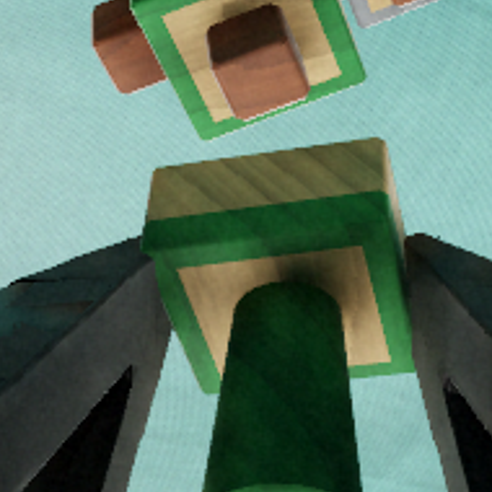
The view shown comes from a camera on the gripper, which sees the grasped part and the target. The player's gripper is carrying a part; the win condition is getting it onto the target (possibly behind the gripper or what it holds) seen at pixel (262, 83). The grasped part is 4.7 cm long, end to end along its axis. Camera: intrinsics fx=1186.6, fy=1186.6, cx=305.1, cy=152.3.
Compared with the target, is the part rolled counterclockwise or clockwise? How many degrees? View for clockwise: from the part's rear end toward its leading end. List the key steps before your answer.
Across its leading end, its midline runs from (181, 242) to (402, 214)
Matched to the target, that would run from (186, 252) to (399, 203)
So it's rolled about 8° clockwise
Final answer: clockwise, 8°

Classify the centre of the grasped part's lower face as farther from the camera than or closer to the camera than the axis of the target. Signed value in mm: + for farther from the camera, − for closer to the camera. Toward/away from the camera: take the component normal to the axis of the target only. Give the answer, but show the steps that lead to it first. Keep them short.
Leading end at (290, 228), target at (262, 83)
Gap along the axis ≈ 32.2 mm
Pushed straight on, it lands at (262, 97)
Its miss has a component of 13.4 px farther from the camera
Scale that way ≈ 5.12 px/mm
Offset = 13.4 / 5.12 = 2.6 mm
Final answer: +2.6

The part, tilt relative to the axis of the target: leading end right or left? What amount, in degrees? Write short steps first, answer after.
Leading end at (290, 228)
30 mm back along its center line: (285, 408)
If it were straight, that would be at (325, 392)
The difference has a component of 43.6 px left
At about 8.31 px/mm, that's 43.6 / 8.31 = 5.2 mm
Its rear end leans asin(5.2 / 30) = 10° that way, so its leading end points right
Final answer: right, 10°

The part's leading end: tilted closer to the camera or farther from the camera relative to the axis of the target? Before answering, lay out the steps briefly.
If it were straight, the part would be seen about 42° from end-on
It's seen about 47° from end-on
Its rear end leans 47 - 42 = 5° farther from the camera, so its leading end points closer to the camera
Final answer: closer

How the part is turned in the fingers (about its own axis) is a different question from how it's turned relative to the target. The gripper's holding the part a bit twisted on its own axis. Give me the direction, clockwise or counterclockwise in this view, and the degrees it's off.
Counterclockwise, 12°

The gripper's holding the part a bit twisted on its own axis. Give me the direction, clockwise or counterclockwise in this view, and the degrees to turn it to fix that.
Clockwise, 12°
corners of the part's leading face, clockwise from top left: (149, 163), (385, 130), (417, 287), (209, 312)
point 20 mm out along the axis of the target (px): (278, 160)
